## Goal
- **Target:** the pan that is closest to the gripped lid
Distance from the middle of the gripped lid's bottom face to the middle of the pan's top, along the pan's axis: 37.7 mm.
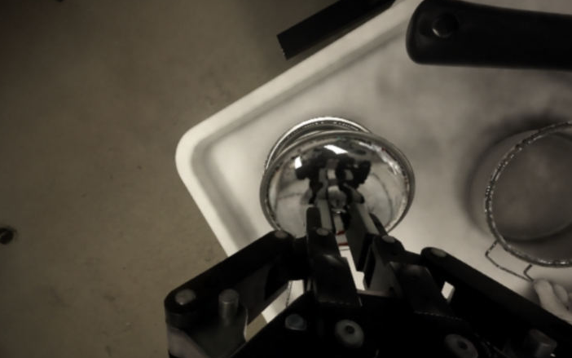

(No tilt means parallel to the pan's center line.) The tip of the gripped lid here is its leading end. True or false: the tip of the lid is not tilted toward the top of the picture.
False

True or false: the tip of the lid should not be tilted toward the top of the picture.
True

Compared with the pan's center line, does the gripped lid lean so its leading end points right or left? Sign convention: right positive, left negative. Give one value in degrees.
-3

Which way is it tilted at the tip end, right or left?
left

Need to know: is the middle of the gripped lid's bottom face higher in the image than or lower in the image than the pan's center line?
lower

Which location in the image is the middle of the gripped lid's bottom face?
(334, 198)

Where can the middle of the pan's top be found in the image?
(325, 182)

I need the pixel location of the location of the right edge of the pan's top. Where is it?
(393, 184)

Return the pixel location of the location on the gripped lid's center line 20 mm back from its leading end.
(337, 219)

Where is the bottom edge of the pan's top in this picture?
(322, 243)

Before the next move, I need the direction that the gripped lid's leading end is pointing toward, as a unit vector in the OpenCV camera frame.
[0.08, -0.59, 0.80]

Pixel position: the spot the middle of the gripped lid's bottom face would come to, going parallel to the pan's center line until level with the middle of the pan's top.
(329, 187)

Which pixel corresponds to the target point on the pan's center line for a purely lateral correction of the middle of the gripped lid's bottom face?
(328, 193)
